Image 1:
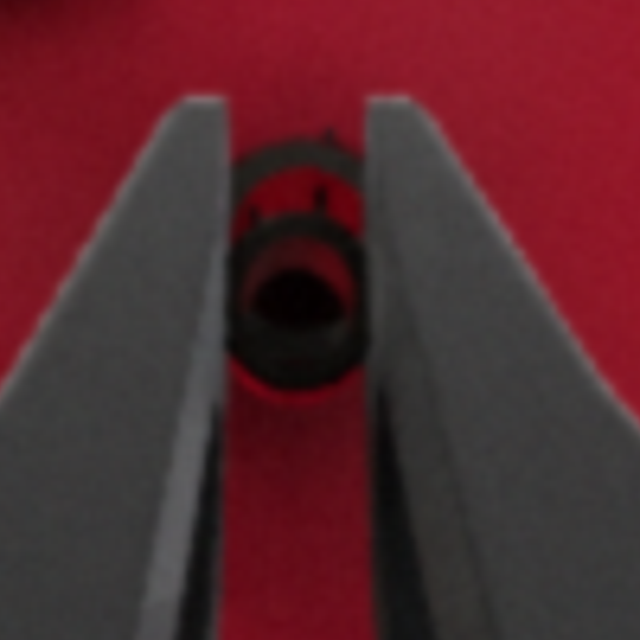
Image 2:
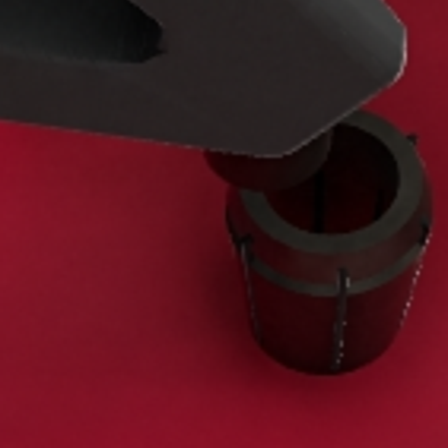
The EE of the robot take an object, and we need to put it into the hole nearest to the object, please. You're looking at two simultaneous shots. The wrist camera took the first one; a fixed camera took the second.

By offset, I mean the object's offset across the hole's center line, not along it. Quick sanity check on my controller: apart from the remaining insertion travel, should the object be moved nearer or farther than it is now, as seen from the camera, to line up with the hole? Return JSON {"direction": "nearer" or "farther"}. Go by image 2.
{"direction": "nearer"}

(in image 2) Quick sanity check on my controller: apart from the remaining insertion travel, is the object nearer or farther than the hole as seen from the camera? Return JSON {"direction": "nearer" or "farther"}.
{"direction": "farther"}

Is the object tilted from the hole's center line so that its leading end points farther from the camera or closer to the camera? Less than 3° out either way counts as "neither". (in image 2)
neither

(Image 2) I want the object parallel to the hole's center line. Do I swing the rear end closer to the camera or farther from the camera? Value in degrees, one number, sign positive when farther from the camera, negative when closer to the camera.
1

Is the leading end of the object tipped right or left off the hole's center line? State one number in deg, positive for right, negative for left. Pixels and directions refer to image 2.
1
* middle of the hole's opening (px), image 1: [303, 247]
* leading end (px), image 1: [296, 322]
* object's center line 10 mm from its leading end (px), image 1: [297, 307]
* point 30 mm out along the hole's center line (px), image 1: [296, 165]
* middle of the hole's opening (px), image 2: [330, 178]
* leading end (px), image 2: [266, 140]
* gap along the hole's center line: 3 mm
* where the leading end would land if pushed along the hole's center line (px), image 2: [265, 165]
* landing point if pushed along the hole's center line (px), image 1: [296, 327]

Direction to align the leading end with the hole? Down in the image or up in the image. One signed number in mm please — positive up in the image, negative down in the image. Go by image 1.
5

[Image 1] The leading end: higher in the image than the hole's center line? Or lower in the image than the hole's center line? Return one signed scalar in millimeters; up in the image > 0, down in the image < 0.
-5

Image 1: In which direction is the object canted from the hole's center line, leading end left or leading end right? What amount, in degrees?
1° left
